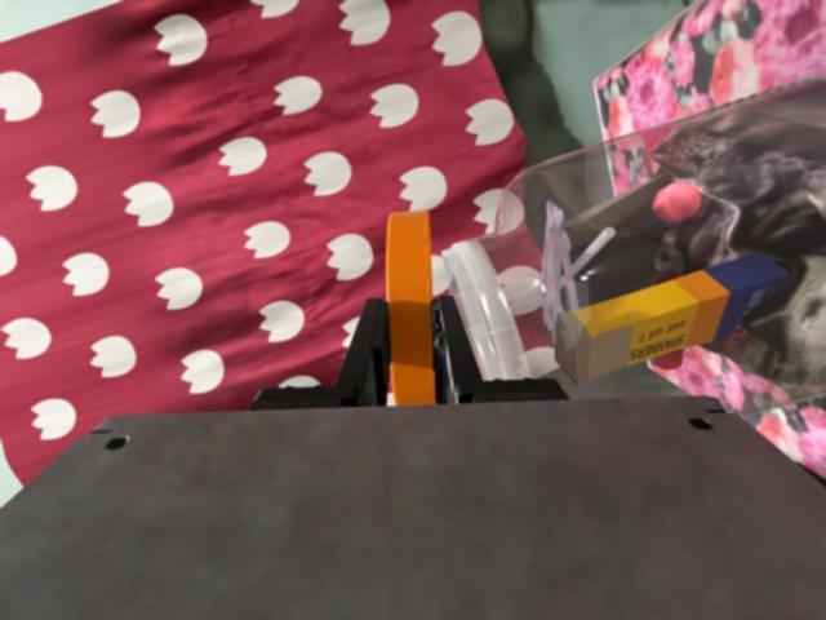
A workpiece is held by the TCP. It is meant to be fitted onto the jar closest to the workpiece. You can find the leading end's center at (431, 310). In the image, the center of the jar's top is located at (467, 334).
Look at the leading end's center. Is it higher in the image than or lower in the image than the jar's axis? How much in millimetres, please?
20 mm higher

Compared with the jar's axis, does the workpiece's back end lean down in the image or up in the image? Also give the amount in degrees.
16° up

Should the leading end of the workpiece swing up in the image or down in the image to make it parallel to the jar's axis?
Up

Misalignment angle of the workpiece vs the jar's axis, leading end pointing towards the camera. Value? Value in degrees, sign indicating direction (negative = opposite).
-1

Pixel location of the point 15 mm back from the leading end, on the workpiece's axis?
(405, 311)

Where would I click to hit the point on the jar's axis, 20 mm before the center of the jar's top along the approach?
(436, 344)

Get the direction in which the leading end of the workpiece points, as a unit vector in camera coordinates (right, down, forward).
[1.00, -0.04, -0.02]

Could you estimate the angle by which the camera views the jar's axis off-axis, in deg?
86

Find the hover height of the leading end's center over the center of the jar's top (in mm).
17

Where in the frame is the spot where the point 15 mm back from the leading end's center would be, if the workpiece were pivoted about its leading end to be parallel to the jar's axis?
(406, 318)
